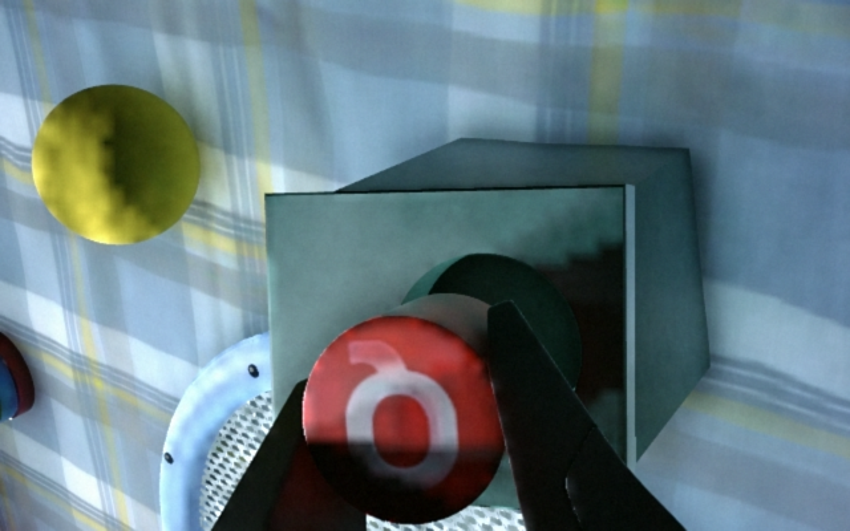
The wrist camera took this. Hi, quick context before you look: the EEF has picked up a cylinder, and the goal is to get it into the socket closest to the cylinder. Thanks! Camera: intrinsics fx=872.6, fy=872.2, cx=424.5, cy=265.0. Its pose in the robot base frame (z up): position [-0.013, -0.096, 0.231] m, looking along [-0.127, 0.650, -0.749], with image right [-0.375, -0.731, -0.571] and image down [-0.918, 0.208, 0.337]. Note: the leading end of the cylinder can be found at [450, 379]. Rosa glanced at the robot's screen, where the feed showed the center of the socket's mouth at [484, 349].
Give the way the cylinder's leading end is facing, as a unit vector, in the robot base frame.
[-0.15, 0.41, -0.90]
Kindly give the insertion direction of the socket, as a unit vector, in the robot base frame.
[-0.15, 0.41, -0.90]
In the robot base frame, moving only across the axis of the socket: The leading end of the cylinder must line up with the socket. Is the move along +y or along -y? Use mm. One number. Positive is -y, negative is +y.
6.3
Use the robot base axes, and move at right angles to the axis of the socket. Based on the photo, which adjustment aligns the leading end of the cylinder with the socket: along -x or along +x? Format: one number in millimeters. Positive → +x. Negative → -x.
2.8
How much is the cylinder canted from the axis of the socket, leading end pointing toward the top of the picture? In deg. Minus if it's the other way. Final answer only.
0
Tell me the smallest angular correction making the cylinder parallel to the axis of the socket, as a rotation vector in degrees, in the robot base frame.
[0, 0, 0]
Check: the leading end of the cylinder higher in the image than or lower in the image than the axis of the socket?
Lower
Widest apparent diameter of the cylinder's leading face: 175 px
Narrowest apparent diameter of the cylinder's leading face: 164 px
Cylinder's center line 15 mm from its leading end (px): [426, 399]
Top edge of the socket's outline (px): [484, 253]
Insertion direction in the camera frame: [0.28, -0.08, 0.96]
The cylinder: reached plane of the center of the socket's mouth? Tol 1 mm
Yes
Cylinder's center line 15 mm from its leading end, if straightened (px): [425, 399]
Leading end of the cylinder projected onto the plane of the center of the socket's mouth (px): [451, 378]
